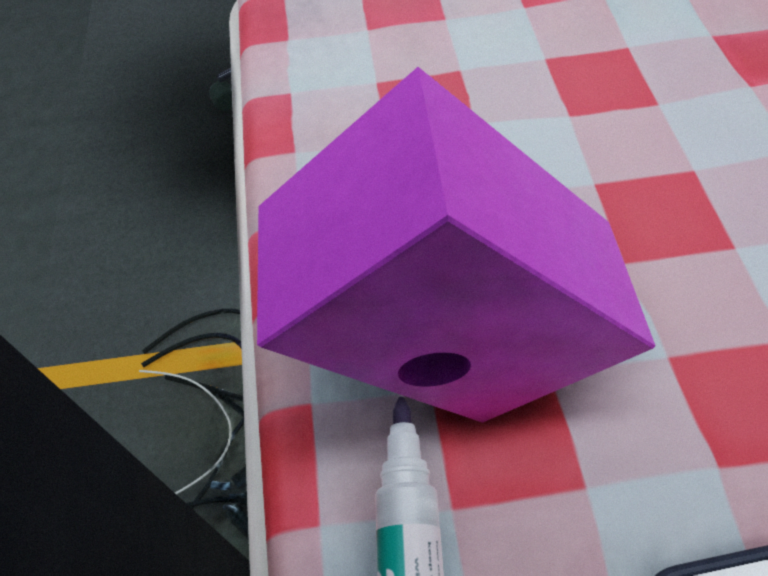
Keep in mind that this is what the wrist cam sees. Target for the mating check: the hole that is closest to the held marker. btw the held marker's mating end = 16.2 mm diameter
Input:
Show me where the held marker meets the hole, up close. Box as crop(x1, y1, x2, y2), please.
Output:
crop(260, 226, 610, 576)
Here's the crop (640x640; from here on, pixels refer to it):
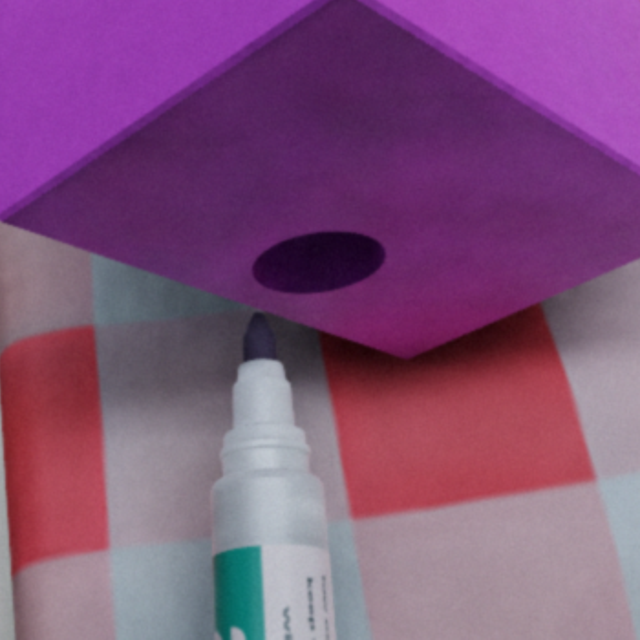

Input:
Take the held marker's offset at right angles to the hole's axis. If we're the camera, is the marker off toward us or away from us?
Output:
away from us

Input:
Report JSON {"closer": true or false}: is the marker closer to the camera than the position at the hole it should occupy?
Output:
{"closer": false}

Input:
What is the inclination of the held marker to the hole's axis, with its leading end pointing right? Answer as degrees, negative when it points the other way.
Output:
4

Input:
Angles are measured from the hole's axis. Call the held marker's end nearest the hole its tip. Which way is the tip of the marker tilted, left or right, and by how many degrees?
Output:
Right, 4 degrees

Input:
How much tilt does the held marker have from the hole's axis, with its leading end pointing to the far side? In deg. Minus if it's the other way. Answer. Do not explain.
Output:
-2

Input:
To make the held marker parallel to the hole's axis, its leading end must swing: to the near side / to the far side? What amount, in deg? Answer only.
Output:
far side, 2°

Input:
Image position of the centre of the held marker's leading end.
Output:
(258, 312)

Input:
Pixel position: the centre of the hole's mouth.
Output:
(318, 263)

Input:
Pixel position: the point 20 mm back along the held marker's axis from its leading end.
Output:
(264, 441)

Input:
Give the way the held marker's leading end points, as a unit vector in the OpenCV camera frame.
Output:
[-0.03, -0.85, 0.52]

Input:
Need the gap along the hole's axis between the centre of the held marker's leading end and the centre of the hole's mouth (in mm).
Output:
3.1 mm

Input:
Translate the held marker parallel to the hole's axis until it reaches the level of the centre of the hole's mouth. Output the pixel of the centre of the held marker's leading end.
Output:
(255, 294)
